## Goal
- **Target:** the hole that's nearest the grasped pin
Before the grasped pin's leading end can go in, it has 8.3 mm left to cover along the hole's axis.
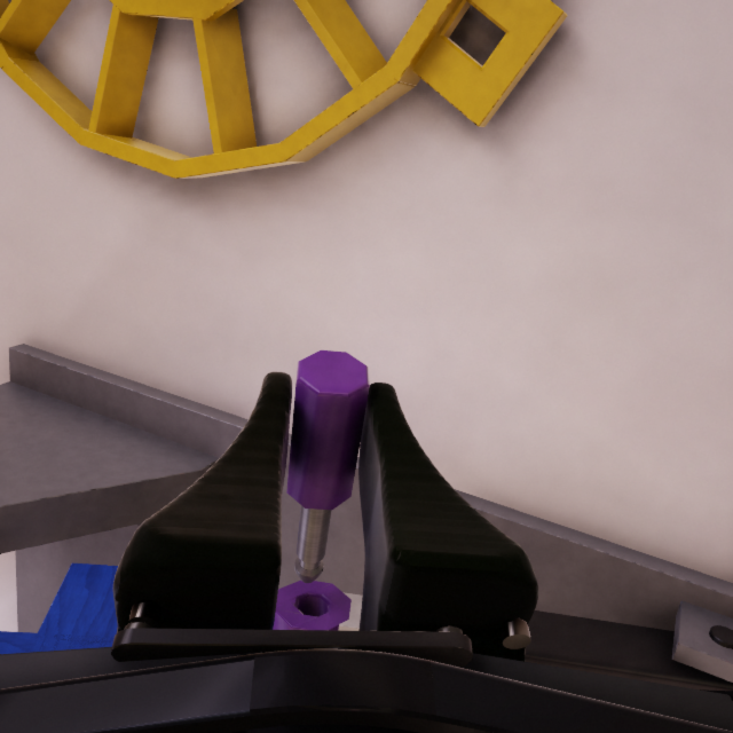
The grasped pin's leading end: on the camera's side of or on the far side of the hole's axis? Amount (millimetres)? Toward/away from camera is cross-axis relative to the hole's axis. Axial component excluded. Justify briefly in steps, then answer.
Leading end at [307, 577], hole at [313, 604]
Gap along the axis ≈ 8.3 mm
Pushed straight in, it lands at [304, 602]
Its miss has a component of 1.4 px away from the camera
Scale that way ≈ 2.18 px/mm
Offset = 1.4 / 2.18 = 0.6 mm
So: 0.6 mm to the far side
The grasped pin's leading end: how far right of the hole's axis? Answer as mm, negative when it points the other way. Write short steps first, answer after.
Leading end at [307, 577], hole at [313, 604]
Gap along the axis ≈ 8.3 mm
Pushed straight in, it lands at [304, 602]
Its miss has a component of 8.6 px left
Scale that way ≈ 3.49 px/mm
Offset = 8.6 / 3.49 = 2.5 mm
So: -2.5
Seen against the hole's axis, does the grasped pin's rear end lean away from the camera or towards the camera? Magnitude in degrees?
19° towards
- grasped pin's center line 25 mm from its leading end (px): [314, 519]
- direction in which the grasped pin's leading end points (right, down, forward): [-0.13, 0.78, 0.61]
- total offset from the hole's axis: 2.5 mm
